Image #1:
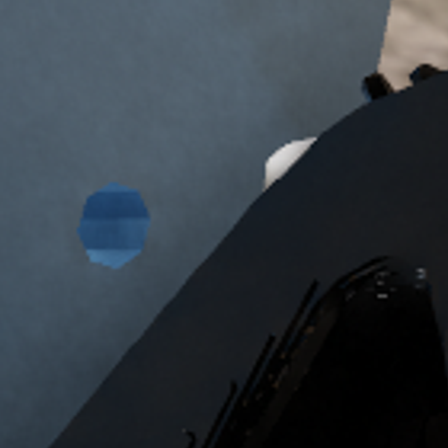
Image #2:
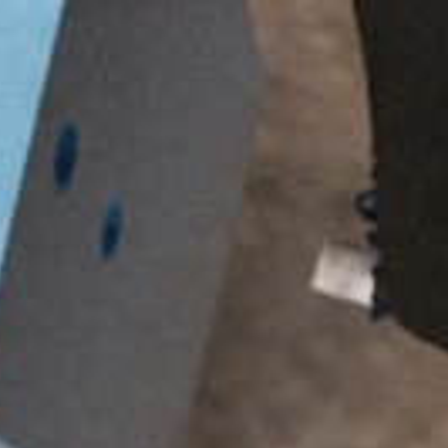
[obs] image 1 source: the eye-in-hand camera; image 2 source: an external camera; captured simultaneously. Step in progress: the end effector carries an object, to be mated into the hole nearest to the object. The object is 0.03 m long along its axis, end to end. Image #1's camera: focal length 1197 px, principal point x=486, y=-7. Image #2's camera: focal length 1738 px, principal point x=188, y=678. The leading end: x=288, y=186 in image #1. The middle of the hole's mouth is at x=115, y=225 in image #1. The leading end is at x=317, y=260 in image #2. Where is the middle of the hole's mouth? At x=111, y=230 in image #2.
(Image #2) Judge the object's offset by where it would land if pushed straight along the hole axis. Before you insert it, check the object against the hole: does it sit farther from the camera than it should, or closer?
Farther
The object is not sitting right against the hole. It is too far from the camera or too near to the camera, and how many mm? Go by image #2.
Too far from the camera, by 2.1 mm.
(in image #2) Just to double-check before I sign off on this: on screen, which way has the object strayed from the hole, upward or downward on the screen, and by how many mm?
Upward, 0.8 mm
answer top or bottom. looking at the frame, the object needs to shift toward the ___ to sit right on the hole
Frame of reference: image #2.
bottom
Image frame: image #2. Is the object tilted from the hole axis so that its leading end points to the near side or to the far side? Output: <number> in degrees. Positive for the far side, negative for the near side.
-7
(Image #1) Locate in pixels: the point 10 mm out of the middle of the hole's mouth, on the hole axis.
x=217, y=224
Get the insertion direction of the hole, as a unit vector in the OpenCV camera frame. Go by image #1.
[-0.79, 0.12, 0.60]
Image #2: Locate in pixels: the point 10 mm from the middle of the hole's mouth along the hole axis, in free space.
x=230, y=253
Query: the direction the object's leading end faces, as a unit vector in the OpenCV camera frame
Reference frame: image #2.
[-0.96, -0.29, 0.00]
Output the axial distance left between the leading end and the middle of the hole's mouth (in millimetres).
16.8 mm
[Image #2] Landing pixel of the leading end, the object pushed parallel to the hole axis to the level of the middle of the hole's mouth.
x=119, y=221
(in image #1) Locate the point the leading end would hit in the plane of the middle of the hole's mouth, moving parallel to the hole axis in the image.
x=106, y=191
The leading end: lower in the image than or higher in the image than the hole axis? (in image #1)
higher
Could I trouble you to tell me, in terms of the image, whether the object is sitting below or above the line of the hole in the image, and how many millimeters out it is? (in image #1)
Above, 2.1 mm
